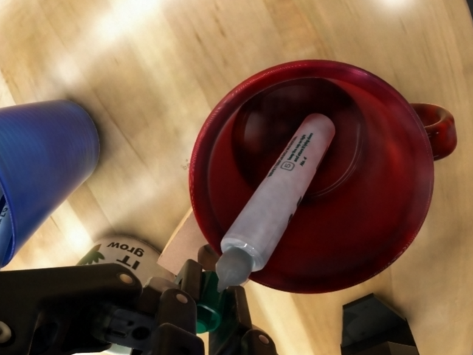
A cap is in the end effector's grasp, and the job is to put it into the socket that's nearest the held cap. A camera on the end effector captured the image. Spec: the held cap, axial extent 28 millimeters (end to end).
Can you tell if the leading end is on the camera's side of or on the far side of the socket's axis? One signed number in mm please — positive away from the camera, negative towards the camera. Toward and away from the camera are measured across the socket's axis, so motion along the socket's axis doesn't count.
-8
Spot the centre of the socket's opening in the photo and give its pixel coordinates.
(216, 259)
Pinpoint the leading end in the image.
(210, 283)
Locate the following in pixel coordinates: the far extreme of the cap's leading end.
(207, 294)
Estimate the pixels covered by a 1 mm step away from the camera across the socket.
1.4
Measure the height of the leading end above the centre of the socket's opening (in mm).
29
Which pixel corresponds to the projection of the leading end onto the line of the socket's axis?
(206, 294)
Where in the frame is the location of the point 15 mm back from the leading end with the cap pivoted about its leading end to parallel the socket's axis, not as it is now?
(204, 305)
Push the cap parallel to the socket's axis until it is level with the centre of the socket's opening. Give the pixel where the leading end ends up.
(220, 248)
